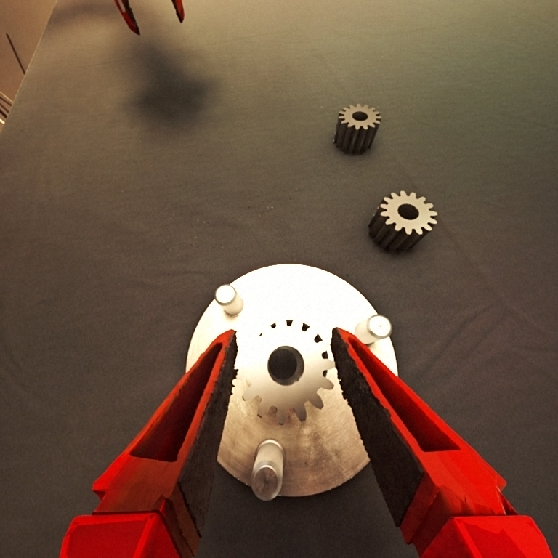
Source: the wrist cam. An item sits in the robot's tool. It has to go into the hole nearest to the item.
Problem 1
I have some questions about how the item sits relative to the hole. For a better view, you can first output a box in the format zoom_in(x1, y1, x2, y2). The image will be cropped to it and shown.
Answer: zoom_in(180, 250, 370, 440)
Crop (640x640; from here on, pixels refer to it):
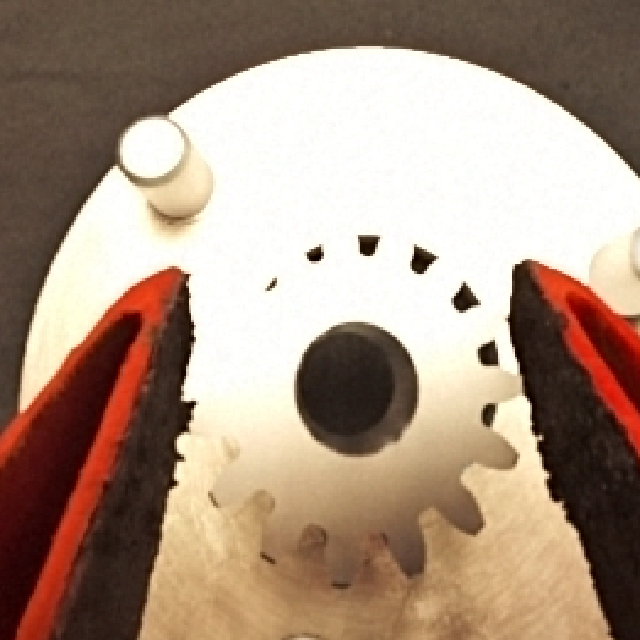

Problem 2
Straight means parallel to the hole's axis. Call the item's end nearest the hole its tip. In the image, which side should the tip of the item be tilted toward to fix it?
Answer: Right

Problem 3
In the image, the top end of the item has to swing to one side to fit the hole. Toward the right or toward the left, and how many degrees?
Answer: Toward the left, 4°

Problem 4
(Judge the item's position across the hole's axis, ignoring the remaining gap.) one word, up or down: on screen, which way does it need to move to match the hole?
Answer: up

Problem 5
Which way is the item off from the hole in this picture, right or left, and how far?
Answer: Left, 4.0 mm

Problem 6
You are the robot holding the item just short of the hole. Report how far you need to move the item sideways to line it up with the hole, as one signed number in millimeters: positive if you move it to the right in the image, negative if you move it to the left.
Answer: +4.0 mm

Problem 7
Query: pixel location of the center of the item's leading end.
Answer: (346, 382)

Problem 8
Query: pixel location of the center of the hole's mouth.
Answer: (369, 362)

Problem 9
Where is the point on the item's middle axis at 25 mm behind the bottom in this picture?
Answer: (356, 385)

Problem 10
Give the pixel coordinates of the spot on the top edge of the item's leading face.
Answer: (345, 247)

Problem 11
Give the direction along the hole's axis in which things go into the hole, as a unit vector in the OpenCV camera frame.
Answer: [0.03, 0.39, 0.92]

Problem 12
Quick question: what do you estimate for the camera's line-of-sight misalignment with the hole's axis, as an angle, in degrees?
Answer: 2 degrees

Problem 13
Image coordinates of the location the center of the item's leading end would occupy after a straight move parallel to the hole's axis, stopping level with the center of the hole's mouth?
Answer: (348, 383)

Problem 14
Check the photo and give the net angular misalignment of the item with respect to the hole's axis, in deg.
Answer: 4 degrees
